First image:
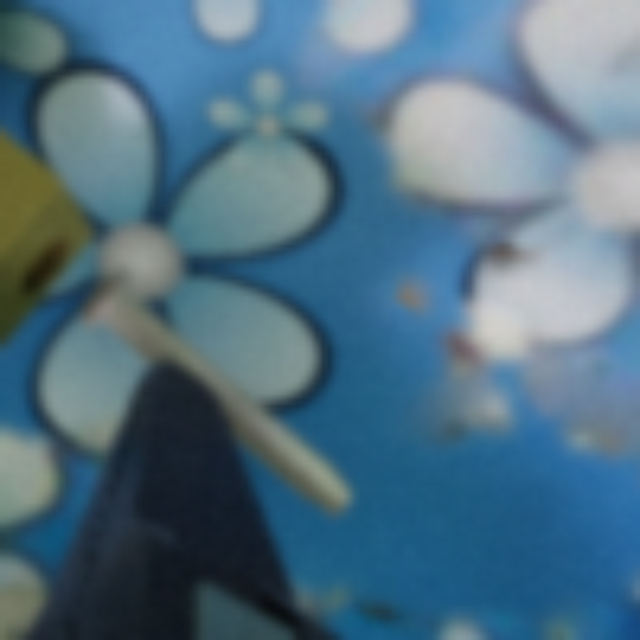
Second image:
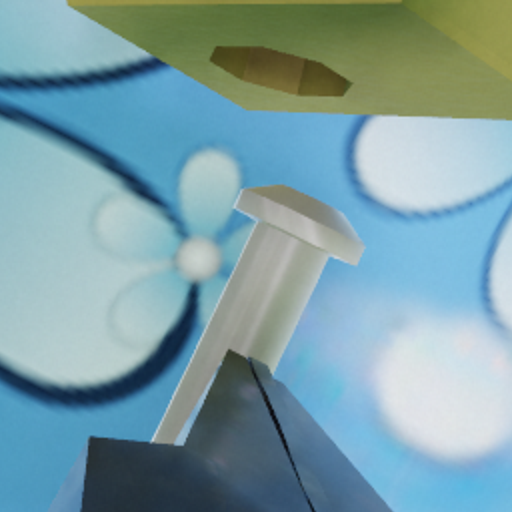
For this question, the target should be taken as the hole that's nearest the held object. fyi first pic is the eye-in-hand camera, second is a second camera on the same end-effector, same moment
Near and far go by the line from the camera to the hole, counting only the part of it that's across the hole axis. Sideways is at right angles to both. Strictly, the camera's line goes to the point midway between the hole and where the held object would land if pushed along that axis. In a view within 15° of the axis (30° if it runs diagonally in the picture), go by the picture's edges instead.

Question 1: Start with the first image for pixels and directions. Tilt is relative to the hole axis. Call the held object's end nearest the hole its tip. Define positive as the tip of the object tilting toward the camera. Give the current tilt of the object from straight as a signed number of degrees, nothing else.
16
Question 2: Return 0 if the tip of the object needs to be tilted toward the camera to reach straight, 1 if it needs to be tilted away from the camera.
1
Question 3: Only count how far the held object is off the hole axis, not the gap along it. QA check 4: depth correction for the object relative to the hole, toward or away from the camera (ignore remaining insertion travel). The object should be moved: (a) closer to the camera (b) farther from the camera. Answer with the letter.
b
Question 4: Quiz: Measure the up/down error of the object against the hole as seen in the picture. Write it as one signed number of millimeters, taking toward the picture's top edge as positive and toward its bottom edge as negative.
+1.7 mm
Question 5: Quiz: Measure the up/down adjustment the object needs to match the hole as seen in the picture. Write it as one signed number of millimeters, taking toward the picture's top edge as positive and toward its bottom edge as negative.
-1.7 mm
